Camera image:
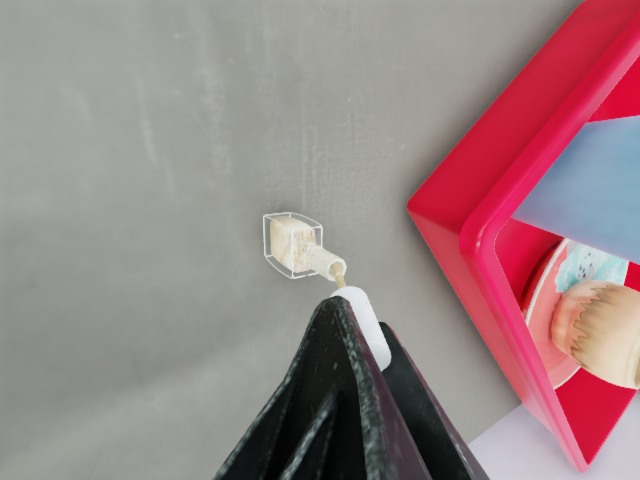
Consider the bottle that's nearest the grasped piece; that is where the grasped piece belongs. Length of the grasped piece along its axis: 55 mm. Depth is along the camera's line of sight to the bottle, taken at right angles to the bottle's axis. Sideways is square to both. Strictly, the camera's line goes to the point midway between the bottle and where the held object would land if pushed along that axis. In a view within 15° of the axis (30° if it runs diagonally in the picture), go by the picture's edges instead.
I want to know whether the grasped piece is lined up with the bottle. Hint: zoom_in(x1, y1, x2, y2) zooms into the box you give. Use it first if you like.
zoom_in(290, 210, 410, 330)
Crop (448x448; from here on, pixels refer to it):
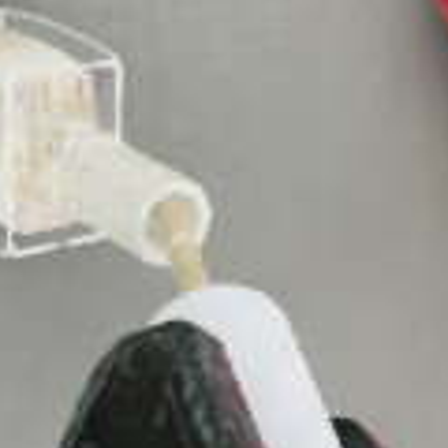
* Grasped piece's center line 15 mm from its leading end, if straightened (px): x=245, y=249
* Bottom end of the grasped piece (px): x=167, y=203
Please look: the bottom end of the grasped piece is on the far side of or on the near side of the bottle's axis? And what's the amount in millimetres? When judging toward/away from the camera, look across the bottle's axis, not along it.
5.6 mm to the near side
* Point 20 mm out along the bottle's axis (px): x=275, y=285
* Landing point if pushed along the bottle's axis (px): x=148, y=192
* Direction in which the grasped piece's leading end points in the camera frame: [-0.13, -0.46, 0.88]
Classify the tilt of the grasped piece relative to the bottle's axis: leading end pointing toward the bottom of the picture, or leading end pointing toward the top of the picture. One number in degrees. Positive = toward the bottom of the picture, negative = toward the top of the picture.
-21
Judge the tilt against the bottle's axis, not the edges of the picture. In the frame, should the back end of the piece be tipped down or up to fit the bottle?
up
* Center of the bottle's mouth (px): x=172, y=223
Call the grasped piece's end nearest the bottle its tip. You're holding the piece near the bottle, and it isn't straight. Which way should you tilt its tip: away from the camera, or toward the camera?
toward
